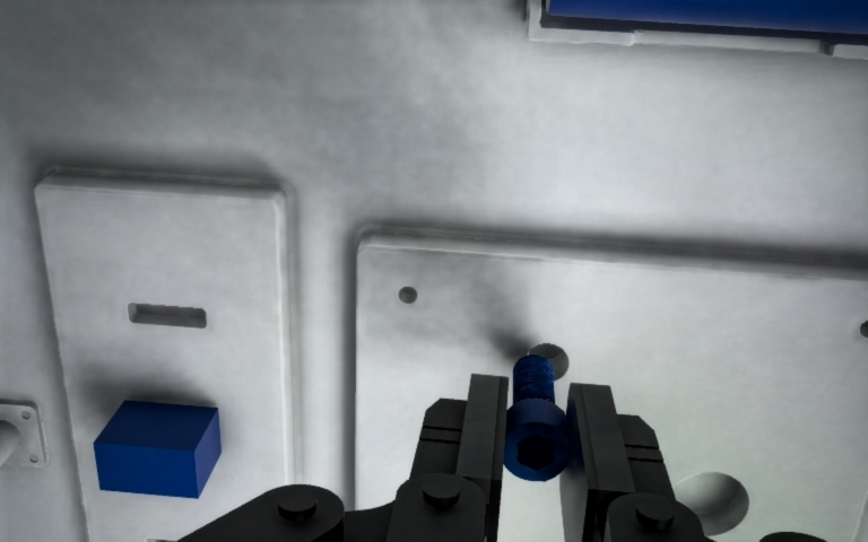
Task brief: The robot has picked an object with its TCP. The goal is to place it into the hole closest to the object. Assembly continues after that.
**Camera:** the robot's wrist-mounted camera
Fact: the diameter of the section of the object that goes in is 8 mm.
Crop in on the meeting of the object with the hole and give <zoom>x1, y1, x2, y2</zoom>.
<zoom>440, 260, 620, 440</zoom>
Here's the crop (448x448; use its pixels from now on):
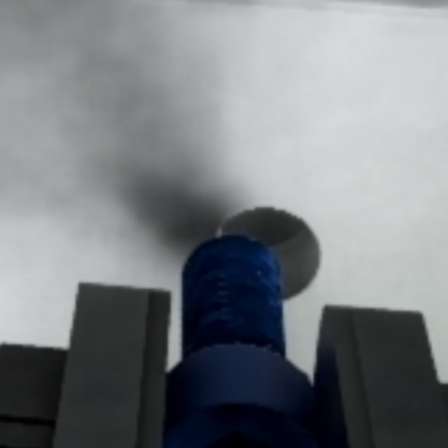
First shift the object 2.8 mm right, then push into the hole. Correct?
Yes. It's already straight, so go ahead.
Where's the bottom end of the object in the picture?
(230, 277)
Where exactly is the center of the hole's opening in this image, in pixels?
(264, 256)
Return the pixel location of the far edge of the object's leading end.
(232, 320)
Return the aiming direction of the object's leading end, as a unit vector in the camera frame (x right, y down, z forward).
[0.08, -0.40, 0.91]
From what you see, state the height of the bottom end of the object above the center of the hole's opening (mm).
3.8 mm
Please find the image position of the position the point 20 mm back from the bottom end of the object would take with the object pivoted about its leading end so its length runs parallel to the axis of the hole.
(233, 418)
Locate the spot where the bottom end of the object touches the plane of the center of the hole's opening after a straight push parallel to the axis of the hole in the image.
(230, 253)
